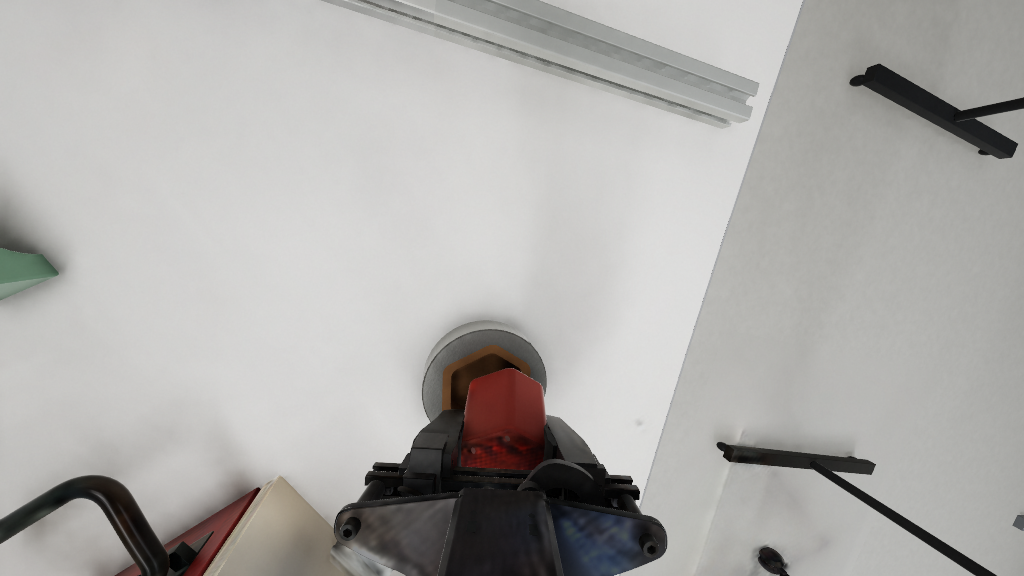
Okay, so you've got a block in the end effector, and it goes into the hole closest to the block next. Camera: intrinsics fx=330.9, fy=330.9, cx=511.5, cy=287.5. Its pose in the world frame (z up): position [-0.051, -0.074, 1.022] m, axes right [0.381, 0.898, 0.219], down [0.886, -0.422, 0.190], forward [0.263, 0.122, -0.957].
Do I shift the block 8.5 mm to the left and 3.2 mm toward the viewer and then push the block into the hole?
Not yet. Swing the block's back end 16.6° to the right and 10.1° toward the viewer, pivoting on its leading end. Then make that move, and push it straight in.
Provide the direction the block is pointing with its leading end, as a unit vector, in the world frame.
[-0.14, 0.30, -0.94]
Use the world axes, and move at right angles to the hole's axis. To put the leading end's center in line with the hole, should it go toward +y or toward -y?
-y
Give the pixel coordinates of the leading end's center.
[505, 396]
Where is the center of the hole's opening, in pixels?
[487, 389]
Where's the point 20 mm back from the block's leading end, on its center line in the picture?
[504, 425]
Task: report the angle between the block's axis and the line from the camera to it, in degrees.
43.6
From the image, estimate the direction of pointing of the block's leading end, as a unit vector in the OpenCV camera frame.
[0.01, -0.43, 0.90]
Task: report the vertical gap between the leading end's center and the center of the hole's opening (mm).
8.9
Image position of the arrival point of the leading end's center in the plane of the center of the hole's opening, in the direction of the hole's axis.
[502, 389]
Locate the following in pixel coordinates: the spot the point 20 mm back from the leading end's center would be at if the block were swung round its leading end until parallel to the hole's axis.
[513, 417]
